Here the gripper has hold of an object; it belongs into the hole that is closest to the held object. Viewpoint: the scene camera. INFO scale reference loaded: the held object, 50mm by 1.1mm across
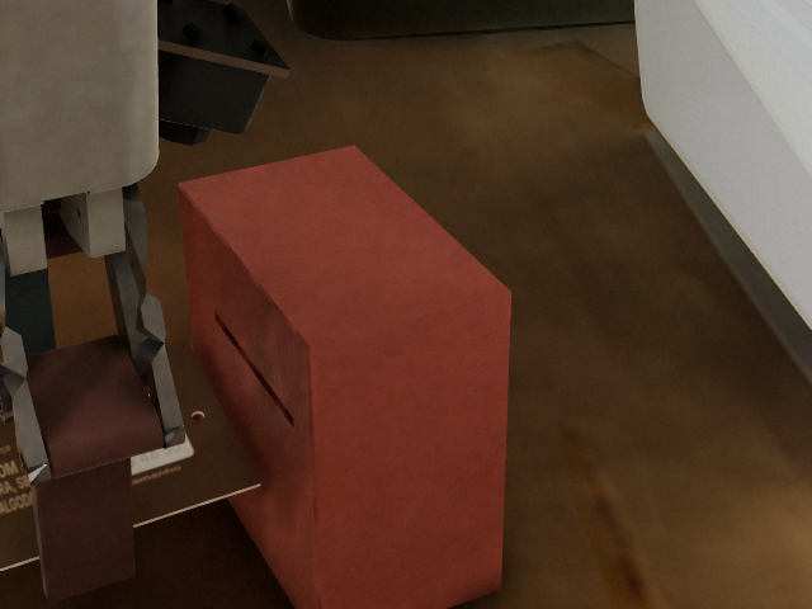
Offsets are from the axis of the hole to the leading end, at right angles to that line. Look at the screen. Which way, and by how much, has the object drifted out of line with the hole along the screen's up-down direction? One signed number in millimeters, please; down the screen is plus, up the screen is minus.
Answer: +8 mm
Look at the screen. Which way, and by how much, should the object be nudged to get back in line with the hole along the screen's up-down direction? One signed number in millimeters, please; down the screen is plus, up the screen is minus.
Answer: -8 mm
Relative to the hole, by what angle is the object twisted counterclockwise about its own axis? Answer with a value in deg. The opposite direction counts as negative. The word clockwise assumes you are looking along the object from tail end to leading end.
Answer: -17
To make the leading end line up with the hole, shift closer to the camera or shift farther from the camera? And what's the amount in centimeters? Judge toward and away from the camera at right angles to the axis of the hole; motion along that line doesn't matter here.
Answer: 2.7 cm closer
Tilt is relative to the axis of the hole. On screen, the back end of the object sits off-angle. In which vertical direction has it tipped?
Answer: Down
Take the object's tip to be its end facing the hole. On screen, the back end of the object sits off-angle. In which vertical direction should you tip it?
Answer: Up
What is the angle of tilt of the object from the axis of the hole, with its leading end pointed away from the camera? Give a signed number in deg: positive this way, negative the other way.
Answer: 0
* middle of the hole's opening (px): (252,366)
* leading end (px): (222,410)
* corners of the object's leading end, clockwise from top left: (186,339), (260,483), (260,486), (186,342)
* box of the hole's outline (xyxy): [214, 310, 293, 428]
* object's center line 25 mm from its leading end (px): (128,438)
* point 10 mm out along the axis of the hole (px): (212,377)
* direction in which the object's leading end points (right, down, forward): [0.89, -0.26, 0.38]
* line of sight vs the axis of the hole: 74 degrees
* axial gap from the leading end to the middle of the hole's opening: 0.3 cm
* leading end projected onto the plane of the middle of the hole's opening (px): (233,406)
